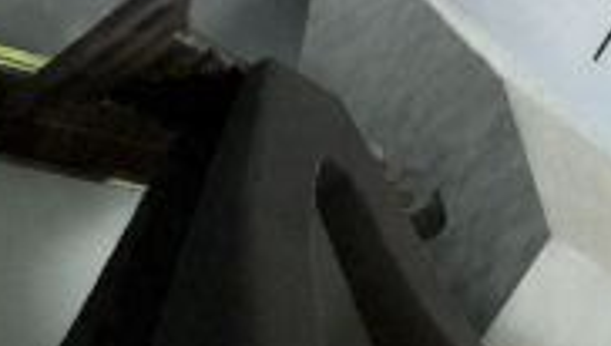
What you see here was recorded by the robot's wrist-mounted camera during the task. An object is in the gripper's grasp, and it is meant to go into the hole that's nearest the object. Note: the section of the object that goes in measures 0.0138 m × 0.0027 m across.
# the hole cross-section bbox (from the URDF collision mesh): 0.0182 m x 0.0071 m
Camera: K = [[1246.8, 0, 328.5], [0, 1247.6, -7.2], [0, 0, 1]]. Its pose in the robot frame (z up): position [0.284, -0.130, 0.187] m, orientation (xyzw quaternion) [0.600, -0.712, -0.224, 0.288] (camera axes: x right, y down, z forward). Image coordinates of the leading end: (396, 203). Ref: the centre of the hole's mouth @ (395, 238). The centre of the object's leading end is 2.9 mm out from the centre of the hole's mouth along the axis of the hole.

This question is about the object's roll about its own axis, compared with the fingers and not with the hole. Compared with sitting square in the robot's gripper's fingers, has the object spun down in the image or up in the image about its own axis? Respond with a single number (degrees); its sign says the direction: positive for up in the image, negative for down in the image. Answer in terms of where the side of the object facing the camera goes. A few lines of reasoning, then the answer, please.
Across its leading end, its midline runs from (364, 222) to (429, 184)
Square in the fingers, that would run from (364, 221) to (429, 185)
So it's rolled about 1° up in the image
So: 1
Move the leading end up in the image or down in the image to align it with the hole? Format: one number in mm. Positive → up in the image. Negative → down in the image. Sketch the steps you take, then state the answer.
Leading end at (396, 203), hole at (395, 238)
Gap along the axis ≈ 2.9 mm
Pushed straight in, it lands at (409, 211)
Its miss has a component of 30.4 px up in the image
Scale that way ≈ 7.07 px/mm
Offset = 30.4 / 7.07 = 4.3 mm
So: -4.3
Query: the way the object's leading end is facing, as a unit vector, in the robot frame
[-0.80, -0.60, -0.03]
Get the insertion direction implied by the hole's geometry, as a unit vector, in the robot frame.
[-0.81, -0.59, 0.00]
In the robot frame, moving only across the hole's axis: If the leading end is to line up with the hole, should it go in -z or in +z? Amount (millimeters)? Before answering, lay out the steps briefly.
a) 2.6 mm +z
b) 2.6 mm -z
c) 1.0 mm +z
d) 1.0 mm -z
Move down in the image ≈ 4.3 mm, along [-0.48, 0.65, 0.59]
Move away from the camera ≈ -0.1 mm, along [-0.35, 0.48, -0.81]
z: 4.3 × 0.59 + -0.1 × -0.81 = 2.6 mm
So: a
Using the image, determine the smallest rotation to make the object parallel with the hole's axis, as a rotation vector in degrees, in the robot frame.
[-1, 1, 0]
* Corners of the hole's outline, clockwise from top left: (345, 248), (439, 187), (449, 227), (351, 289)
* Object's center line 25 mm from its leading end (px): (272, 134)
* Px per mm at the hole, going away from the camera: 4.8
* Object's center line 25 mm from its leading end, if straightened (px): (273, 130)
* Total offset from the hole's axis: 4.3 mm
